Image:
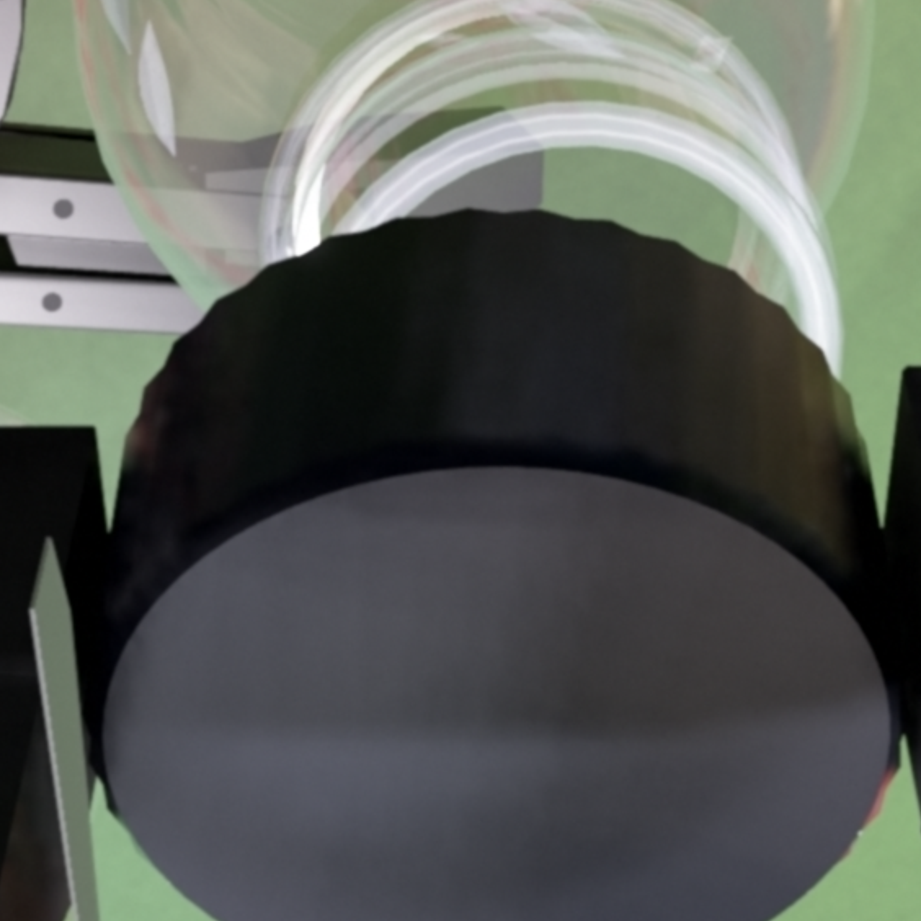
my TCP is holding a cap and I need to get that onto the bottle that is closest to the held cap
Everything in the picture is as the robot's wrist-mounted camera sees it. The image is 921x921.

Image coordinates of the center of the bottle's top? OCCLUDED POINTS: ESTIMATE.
(574, 374)
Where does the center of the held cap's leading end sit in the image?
(496, 512)
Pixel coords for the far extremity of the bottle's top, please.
(629, 604)
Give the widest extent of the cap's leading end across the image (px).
749
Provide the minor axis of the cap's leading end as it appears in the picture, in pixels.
552
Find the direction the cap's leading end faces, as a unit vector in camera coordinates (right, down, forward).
[-0.02, -0.66, 0.75]
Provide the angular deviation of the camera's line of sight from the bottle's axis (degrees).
27.3
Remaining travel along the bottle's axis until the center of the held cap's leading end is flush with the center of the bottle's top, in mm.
16 mm
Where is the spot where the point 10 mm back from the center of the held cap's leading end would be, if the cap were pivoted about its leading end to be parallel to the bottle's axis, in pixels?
(516, 609)
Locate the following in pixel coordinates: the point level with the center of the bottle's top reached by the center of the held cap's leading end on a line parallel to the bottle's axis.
(468, 379)
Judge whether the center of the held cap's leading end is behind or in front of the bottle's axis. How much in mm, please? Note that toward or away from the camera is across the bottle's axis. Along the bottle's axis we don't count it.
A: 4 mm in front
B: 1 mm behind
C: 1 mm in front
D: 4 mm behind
C
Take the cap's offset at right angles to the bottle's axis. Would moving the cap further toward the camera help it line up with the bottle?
No
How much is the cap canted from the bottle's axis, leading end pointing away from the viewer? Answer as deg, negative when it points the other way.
-11.6
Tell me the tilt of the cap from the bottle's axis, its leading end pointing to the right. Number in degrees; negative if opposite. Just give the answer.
8.2
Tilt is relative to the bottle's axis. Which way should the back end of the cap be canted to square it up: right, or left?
It should be canted right.
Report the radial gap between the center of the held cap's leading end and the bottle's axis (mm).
6
